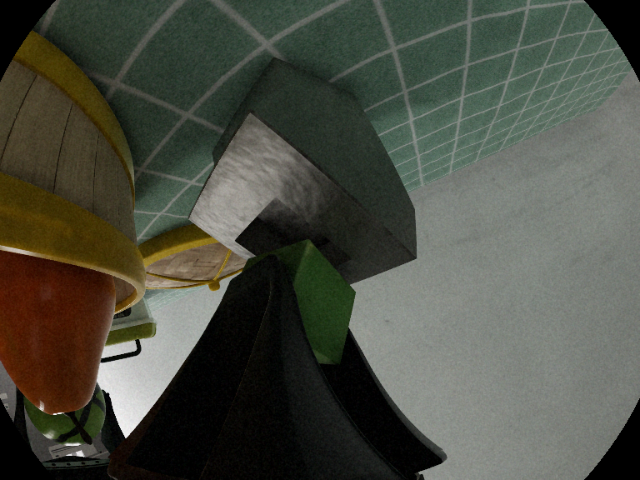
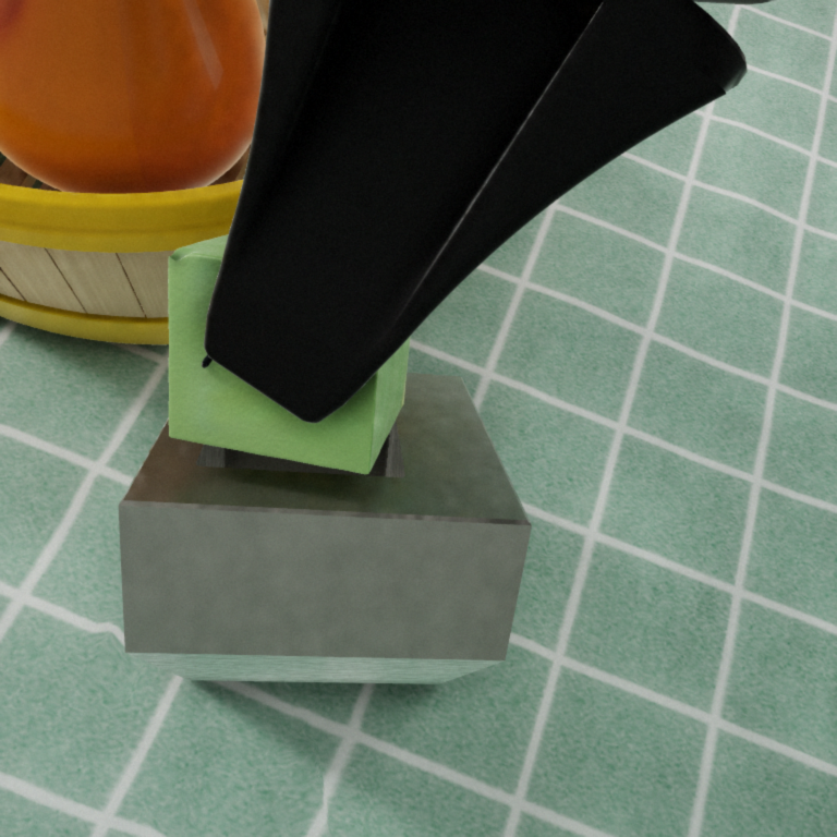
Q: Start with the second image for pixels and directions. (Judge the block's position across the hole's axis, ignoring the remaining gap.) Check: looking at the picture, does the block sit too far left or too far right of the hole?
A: Too far left

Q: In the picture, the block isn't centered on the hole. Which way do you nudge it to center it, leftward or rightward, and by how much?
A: Rightward, 2 mm

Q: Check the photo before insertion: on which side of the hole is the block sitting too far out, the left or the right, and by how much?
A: The left, 2 mm

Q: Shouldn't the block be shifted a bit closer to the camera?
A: No

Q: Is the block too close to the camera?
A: Yes.

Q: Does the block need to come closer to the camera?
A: No.

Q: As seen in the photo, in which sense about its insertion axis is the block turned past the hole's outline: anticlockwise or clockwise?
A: clockwise

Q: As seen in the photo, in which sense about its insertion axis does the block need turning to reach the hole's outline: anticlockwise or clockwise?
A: anticlockwise
